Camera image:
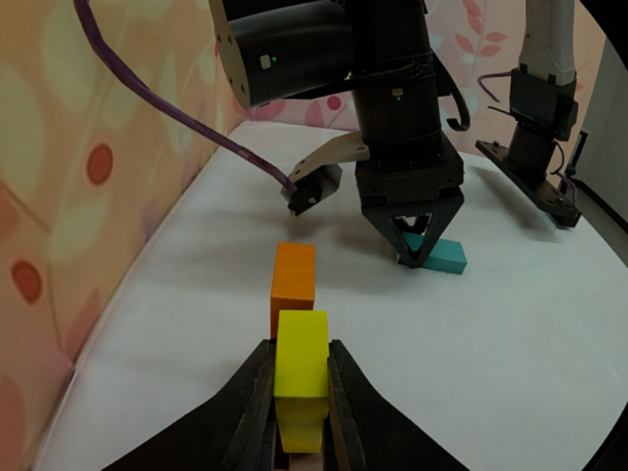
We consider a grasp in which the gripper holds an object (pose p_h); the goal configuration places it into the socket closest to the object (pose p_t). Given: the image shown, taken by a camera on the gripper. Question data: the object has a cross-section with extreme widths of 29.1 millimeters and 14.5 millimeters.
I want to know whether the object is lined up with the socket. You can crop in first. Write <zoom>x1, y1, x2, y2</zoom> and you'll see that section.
<zoom>190, 261, 400, 471</zoom>
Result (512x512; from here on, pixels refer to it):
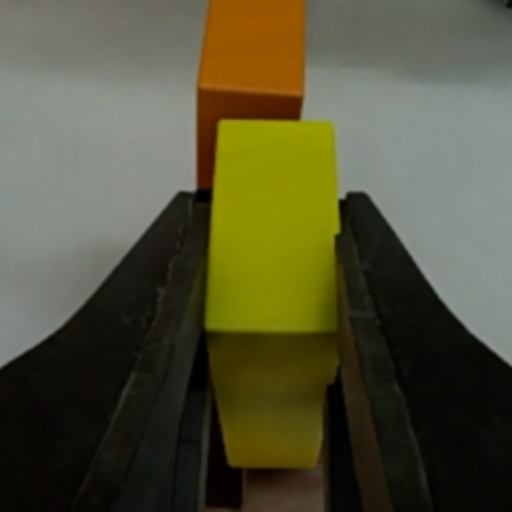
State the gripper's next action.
Swing the object's top 4 degrees right, pivoting on its bottom. Shift the object 11.3 mm left and 7.1 mm towards the camera. Then guide it straight in.
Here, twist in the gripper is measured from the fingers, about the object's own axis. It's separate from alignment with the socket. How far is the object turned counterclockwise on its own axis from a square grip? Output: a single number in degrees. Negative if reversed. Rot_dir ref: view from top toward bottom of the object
1
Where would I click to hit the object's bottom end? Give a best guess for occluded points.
(272,391)
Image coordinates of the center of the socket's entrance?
(202,426)
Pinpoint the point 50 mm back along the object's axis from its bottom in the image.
(274,256)
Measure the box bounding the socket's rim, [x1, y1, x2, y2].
[149, 346, 251, 509]
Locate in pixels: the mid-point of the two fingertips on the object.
(272,228)
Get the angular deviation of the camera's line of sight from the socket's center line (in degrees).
16 degrees
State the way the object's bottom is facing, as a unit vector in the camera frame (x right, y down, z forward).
[-0.04, 0.81, 0.59]
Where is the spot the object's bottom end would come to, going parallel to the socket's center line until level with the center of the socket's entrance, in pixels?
(271,397)
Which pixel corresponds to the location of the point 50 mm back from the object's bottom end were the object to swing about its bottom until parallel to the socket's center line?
(300,261)
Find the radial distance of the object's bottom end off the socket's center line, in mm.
13.4 mm
